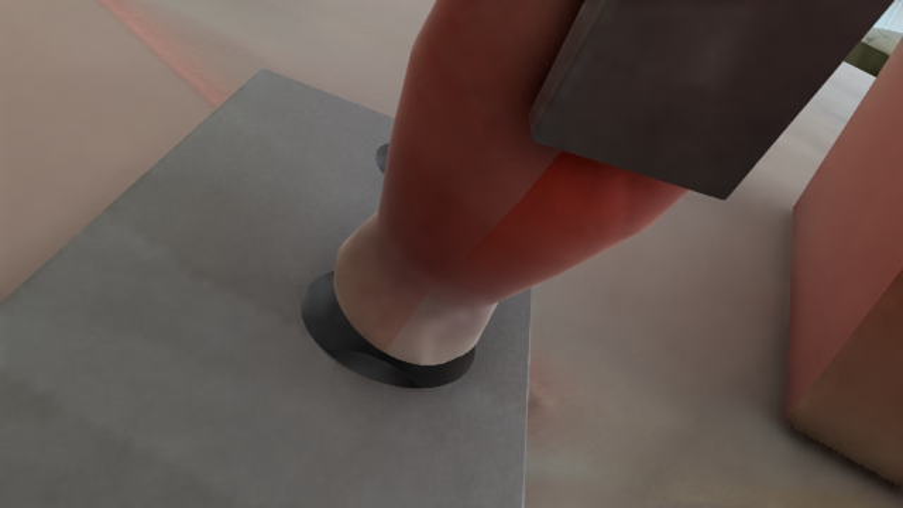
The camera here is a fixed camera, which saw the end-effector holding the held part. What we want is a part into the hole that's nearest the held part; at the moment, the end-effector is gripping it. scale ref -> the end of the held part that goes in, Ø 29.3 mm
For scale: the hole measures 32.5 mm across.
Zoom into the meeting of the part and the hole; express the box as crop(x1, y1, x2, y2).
crop(160, 0, 630, 470)
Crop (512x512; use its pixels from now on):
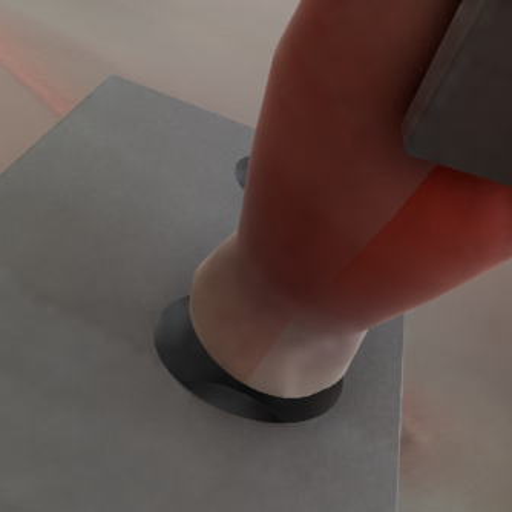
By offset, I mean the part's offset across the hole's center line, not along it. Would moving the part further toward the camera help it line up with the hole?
No
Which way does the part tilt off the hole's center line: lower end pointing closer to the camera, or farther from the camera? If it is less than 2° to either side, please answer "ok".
farther
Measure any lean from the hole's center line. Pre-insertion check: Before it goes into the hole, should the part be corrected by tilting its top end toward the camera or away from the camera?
Its top end should be tilted 8° away from the camera.
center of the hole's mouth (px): (250, 352)
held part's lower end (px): (265, 328)
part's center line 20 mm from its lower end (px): (331, 243)
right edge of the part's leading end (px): (337, 371)
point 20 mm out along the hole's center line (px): (290, 251)
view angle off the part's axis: 50°
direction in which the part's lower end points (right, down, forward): [-0.50, 0.64, 0.58]
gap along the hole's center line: 7 mm
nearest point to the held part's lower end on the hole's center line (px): (264, 316)
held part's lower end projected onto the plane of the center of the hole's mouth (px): (251, 364)
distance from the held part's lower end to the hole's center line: 3 mm
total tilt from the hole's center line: 14°
